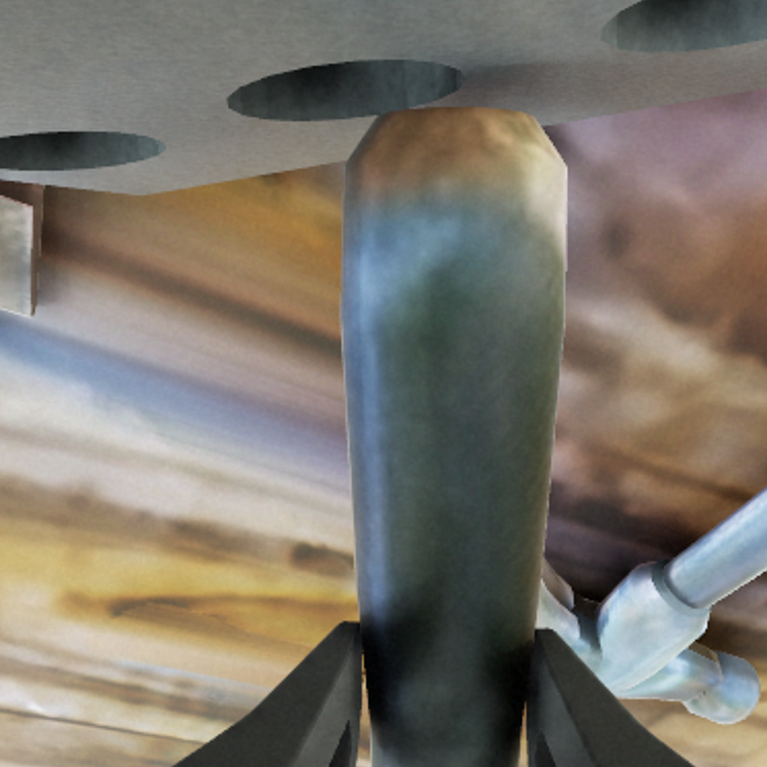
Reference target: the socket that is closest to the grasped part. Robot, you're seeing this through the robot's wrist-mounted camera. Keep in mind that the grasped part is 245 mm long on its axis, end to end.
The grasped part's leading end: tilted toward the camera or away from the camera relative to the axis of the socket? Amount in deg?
toward, 3°

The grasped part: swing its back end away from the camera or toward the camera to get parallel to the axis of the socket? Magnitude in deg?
toward, 3°

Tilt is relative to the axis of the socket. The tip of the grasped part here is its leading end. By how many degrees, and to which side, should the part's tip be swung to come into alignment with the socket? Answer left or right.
6 degrees, left

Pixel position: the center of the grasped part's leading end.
(454, 119)

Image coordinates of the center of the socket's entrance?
(345, 94)

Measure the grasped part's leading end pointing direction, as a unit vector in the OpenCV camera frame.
[0.01, -0.93, -0.37]

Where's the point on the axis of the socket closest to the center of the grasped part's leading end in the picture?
(349, 129)

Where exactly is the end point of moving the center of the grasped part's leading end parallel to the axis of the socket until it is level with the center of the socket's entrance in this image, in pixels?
(451, 83)
